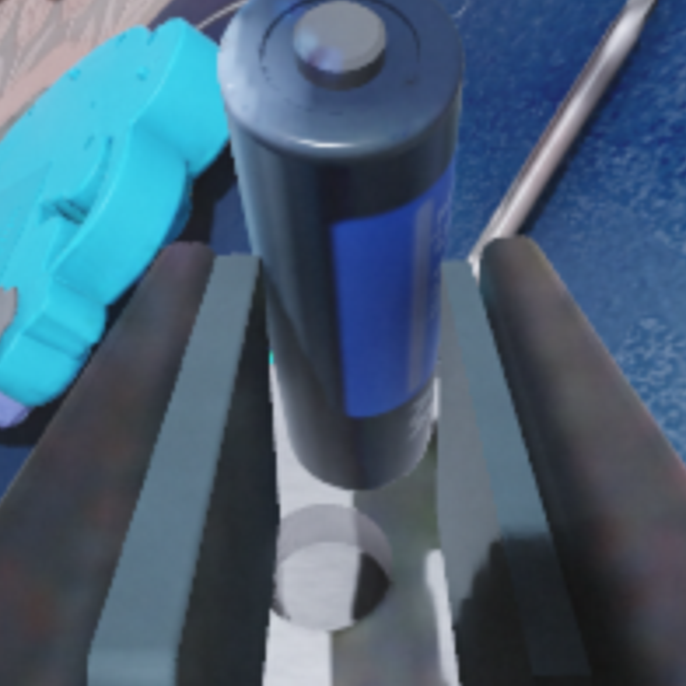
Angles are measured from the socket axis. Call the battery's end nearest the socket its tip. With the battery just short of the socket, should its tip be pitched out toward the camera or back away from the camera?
Out toward the camera
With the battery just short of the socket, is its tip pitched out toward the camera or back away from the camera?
Back away from the camera
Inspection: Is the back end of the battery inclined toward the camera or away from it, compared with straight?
The back end is inclined 5° toward the camera.
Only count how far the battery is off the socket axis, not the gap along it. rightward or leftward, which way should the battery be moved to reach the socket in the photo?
leftward
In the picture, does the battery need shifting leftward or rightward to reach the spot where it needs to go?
It needs shifting leftward.
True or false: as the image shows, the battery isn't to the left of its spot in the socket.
True
